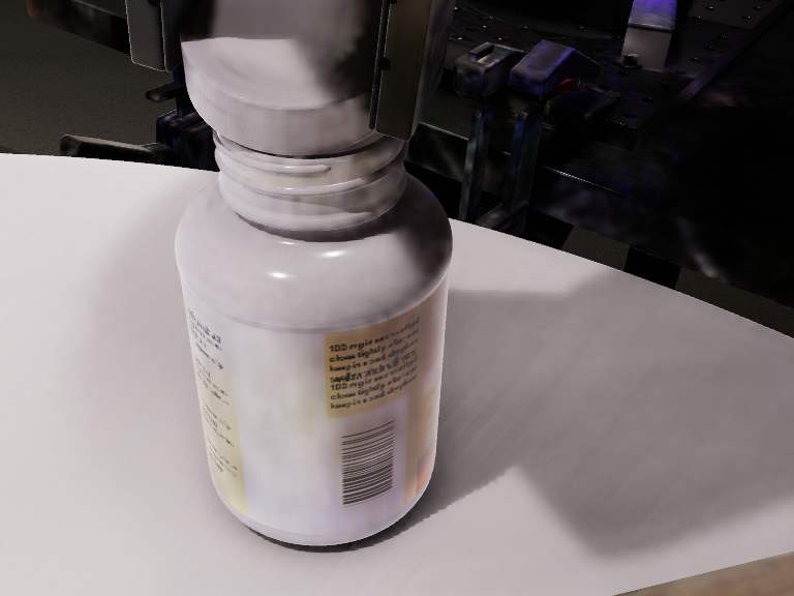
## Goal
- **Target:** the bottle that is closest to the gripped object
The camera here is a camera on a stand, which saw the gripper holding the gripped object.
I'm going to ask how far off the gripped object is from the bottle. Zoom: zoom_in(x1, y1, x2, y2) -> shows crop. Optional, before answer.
zoom_in(100, 0, 530, 430)
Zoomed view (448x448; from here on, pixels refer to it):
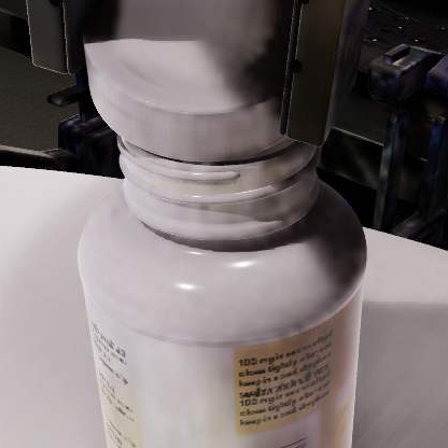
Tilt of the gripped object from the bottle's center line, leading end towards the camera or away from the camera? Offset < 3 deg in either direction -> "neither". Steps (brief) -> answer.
If it were straight, the gripped object would be seen about 67° from end-on
It's seen about 47° from end-on
Its top leans 67 - 47 = 20° towards the camera, so its leading end points away from the camera
Answer: away
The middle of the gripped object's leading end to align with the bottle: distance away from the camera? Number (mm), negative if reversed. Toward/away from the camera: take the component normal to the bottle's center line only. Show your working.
Leading end at (204, 77), bottle at (219, 119)
Gap along the axis ≈ 7.0 mm
Pushed straight on, it lands at (206, 113)
Its miss has a component of 6.1 px away from the camera
Scale that way ≈ 2.43 px/mm
Offset = 6.1 / 2.43 = 2.5 mm
Answer: -2.5
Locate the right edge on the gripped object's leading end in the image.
(317, 76)
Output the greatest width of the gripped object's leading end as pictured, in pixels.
228 px
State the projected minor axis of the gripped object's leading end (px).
161 px
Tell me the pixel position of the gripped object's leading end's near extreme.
(207, 163)
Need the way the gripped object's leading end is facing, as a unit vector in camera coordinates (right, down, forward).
[-0.07, 0.53, 0.84]
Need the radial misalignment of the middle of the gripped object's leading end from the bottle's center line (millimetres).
3.4 mm
